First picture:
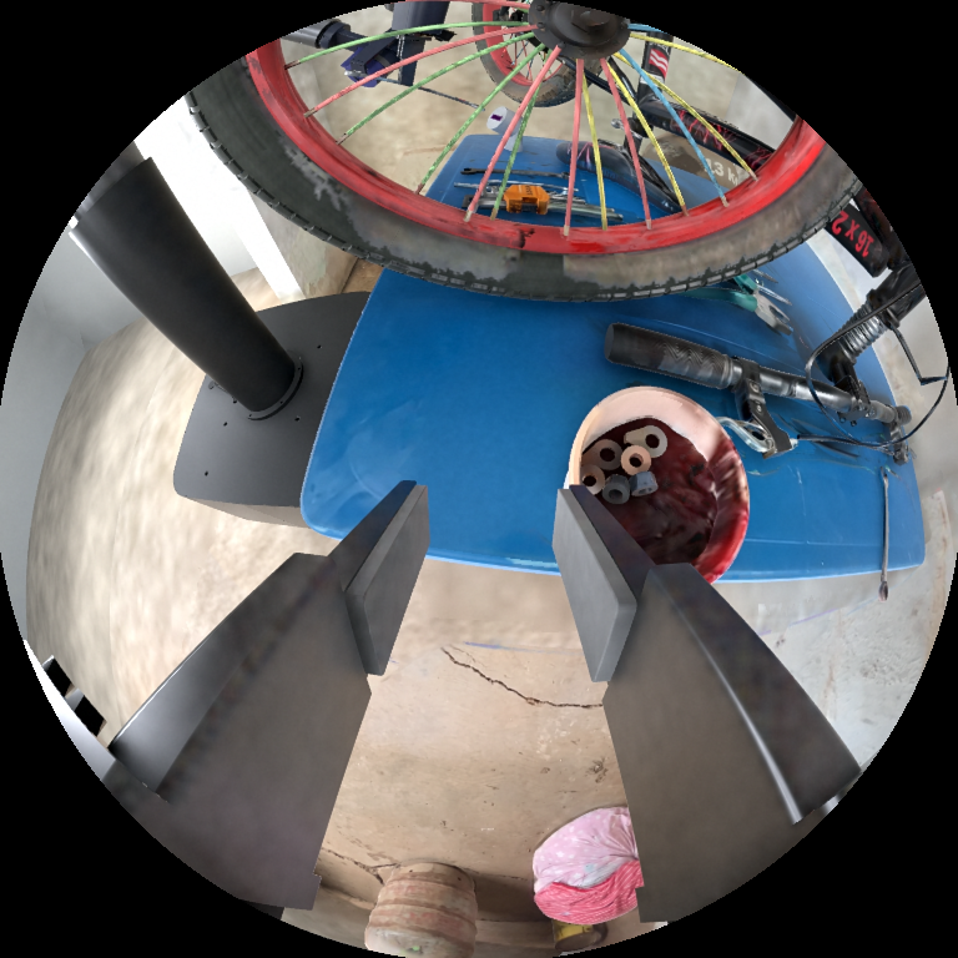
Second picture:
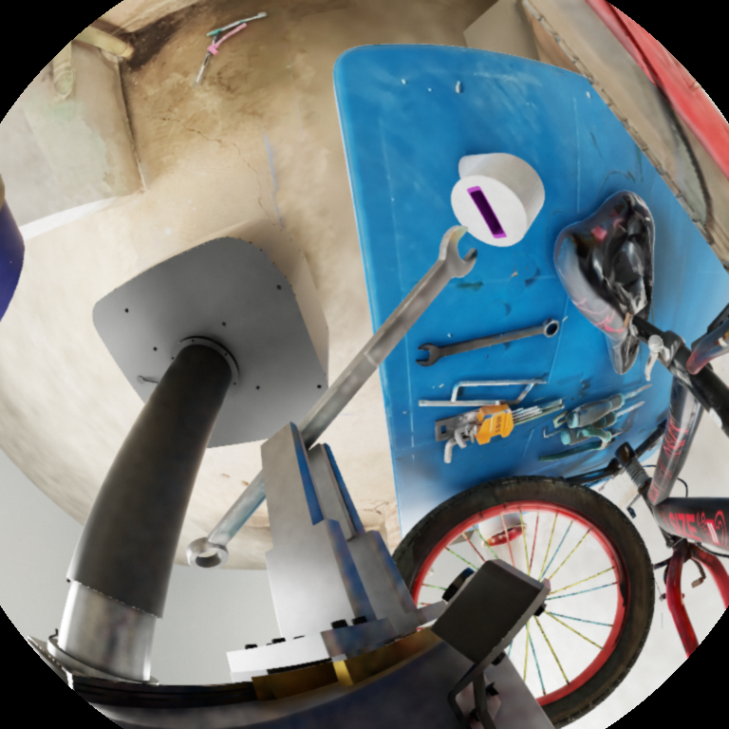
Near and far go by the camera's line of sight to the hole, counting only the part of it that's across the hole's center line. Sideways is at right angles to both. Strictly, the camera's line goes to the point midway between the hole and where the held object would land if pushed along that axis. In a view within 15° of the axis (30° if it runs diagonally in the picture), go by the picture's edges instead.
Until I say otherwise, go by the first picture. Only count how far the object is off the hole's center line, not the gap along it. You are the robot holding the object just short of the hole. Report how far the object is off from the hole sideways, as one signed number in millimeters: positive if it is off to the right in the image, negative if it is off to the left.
+3.6 mm

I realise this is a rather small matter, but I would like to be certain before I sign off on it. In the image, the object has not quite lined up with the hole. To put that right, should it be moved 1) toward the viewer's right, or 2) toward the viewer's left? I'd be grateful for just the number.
2

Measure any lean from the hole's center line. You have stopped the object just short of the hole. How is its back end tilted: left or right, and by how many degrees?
Left, 3°

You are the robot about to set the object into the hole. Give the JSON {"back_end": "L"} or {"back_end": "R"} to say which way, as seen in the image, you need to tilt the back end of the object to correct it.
{"back_end": "R"}

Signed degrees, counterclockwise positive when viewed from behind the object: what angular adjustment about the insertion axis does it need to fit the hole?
+12
